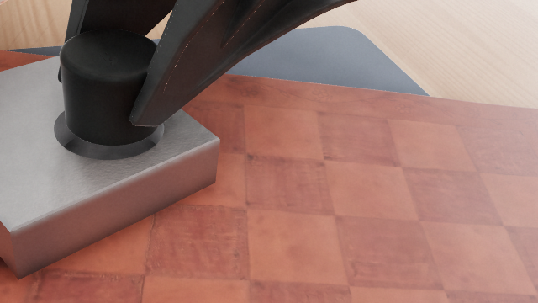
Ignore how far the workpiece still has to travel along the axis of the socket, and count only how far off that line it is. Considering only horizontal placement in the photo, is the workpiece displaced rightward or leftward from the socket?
It's displaced rightward.
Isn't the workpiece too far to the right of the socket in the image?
Yes
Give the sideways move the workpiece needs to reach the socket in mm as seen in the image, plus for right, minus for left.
-1.2 mm
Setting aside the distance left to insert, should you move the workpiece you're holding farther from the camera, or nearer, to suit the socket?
Nearer
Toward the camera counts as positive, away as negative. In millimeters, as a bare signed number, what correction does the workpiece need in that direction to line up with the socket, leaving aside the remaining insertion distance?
1.5
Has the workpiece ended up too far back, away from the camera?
Yes
